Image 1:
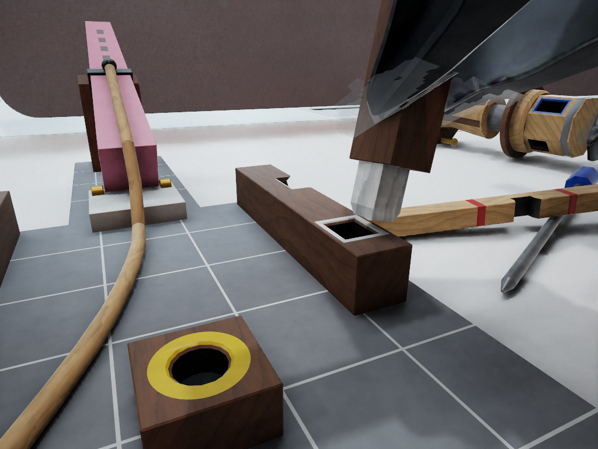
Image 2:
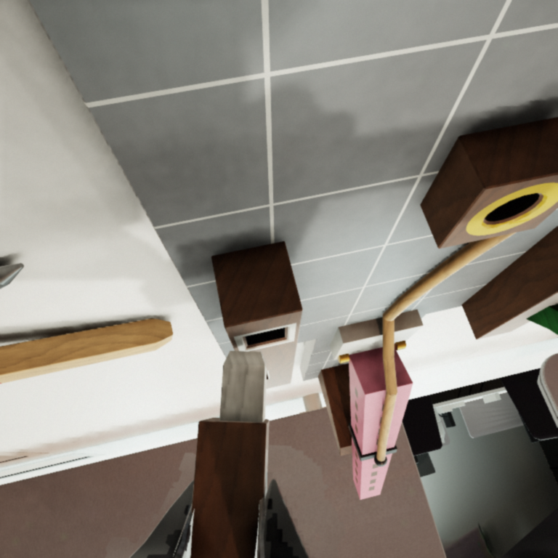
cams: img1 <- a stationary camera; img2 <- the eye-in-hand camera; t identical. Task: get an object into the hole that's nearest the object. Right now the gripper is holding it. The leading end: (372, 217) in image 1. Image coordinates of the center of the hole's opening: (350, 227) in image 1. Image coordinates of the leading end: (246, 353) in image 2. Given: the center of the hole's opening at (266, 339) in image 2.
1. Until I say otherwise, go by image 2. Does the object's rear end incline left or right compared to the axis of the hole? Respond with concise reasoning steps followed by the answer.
Leading end at (246, 353)
30 mm back along its center line: (240, 483)
If it were straight, that would be at (272, 481)
The difference has a component of 33.5 px left
At about 4.41 px/mm, that's 33.5 / 4.41 = 7.6 mm
Its rear end leans asin(7.6 / 30) = 15° that way, so its leading end points right
Answer: Left

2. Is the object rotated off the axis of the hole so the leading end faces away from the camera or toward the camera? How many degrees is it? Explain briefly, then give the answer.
If it were straight, the object would be seen about 77° from end-on
It's seen about 84° from end-on
Its rear end leans 84 - 77 = 7° away from the camera, so its leading end points toward the camera
Answer: Toward, 7°

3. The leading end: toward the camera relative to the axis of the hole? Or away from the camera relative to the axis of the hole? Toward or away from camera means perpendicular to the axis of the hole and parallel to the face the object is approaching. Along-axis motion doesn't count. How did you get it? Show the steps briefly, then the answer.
Image 2: leading end at (246, 353), hole at (266, 339)
Image 1: leading end at (372, 217), hole at (350, 227)
Let g be the gap along the axis, d the offset away from image 2's camera, and s the offset to the right in image 2
s ≈ -5.6 mm
In image 2 it looks 2.4 mm out along the axis: 0.97 g + 0.25 d + 0.01 s = 2.4
In image 1 it looks 6.3 mm across the axis (right is positive): -0.54 d - 0.84 s = 6.3
Solving: g = 3.3 mm, d = -3.0 mm
Answer: Toward

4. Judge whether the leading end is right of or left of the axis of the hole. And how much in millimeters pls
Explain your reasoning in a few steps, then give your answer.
Leading end at (246, 353), hole at (266, 339)
Gap along the axis ≈ 3.3 mm
Pushed straight in, it lands at (244, 341)
Its miss has a component of 21.9 px left
Scale that way ≈ 3.88 px/mm
Offset = 21.9 / 3.88 = 5.6 mm
Answer: Left, 5.6 mm

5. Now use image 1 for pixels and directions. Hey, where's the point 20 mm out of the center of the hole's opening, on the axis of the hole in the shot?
(354, 162)

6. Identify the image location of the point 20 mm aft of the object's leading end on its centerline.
(387, 151)

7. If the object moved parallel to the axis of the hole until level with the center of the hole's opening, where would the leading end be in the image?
(371, 228)

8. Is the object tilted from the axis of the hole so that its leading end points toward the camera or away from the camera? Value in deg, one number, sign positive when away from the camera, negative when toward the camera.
-14

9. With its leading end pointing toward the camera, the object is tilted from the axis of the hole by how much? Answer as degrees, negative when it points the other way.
14
